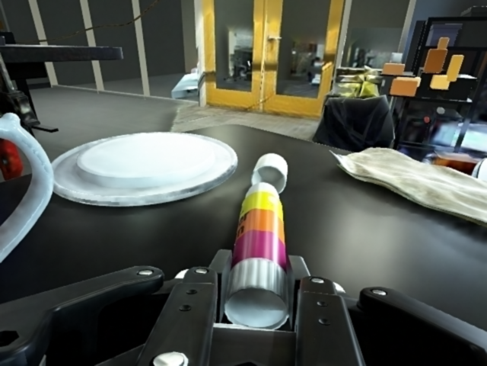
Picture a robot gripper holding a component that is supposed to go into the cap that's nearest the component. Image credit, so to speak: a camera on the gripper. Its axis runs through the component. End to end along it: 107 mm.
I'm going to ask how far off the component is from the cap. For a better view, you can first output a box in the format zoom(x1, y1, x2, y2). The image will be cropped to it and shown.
zoom(170, 140, 340, 310)
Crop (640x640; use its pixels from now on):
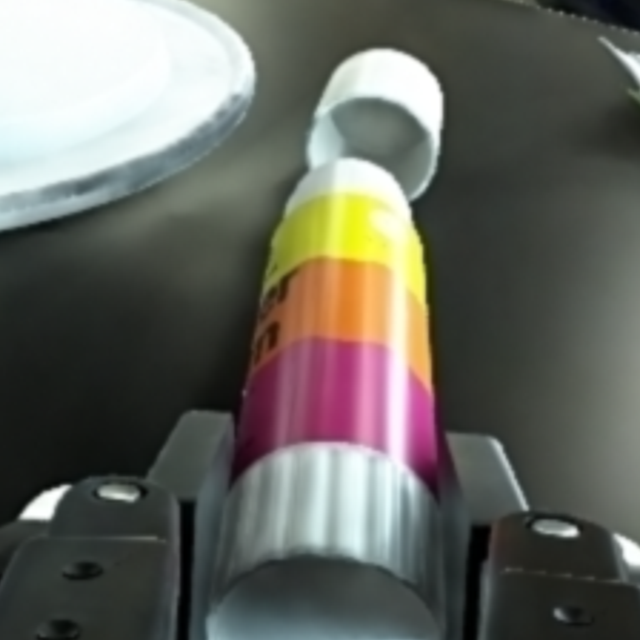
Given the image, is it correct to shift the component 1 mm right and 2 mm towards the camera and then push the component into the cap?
No. Swing the component's rear end 6° left, pivoting on its leading end. Then make that move, and guide it straight in.
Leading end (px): x=348, y=209
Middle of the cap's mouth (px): x=369, y=153
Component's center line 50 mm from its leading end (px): x=340, y=352
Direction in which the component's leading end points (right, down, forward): [0.09, -0.44, 0.89]
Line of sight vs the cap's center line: 26°
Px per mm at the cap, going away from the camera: 3.9
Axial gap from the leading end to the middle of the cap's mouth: 24 mm
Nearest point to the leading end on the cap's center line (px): x=356, y=202
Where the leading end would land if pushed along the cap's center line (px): x=362, y=159
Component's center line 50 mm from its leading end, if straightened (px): x=309, y=349
